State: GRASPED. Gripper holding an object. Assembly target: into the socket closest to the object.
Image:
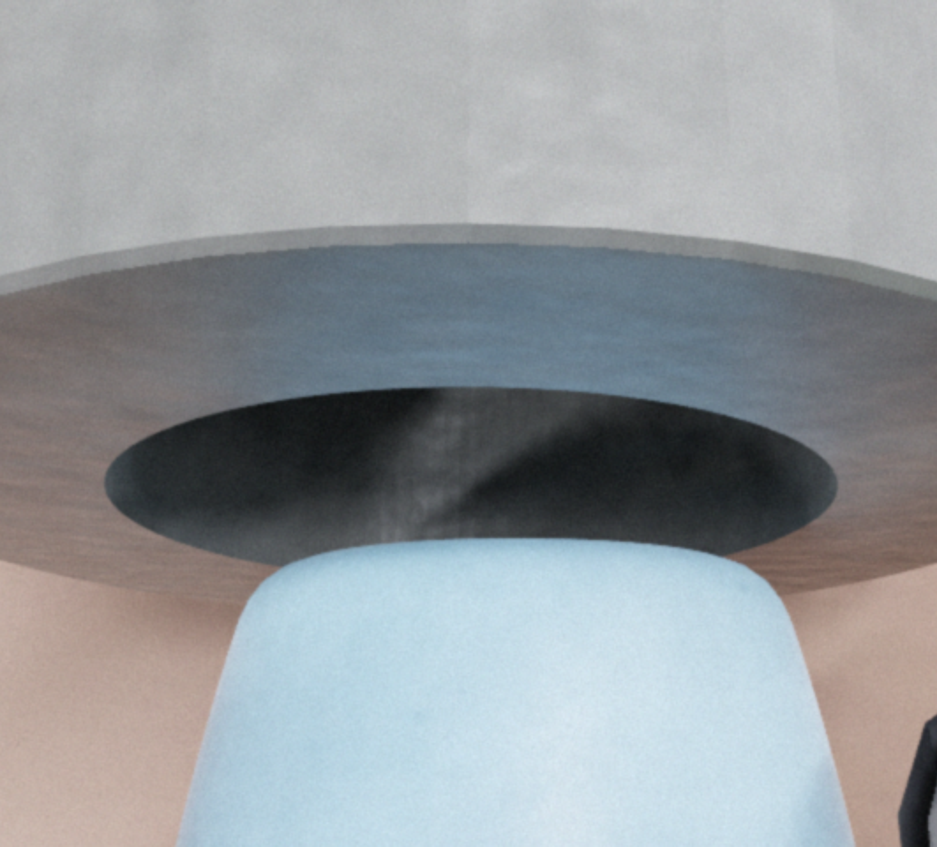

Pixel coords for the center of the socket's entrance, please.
[473, 508]
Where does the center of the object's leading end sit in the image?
[514, 567]
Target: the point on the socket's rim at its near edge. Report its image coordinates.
[465, 386]
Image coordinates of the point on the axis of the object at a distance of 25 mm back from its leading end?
[514, 819]
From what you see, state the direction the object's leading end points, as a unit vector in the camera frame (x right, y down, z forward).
[0.00, -0.97, 0.24]
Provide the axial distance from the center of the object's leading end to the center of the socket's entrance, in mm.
2.7 mm
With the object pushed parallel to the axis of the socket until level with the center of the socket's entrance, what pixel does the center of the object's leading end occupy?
[514, 541]
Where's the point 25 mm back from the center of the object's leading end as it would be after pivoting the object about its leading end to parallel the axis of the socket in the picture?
[516, 819]
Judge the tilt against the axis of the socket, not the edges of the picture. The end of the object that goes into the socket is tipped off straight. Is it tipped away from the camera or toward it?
toward
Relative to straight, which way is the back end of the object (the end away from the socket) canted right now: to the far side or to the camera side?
Far side
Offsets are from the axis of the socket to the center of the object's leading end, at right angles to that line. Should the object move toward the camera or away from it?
toward
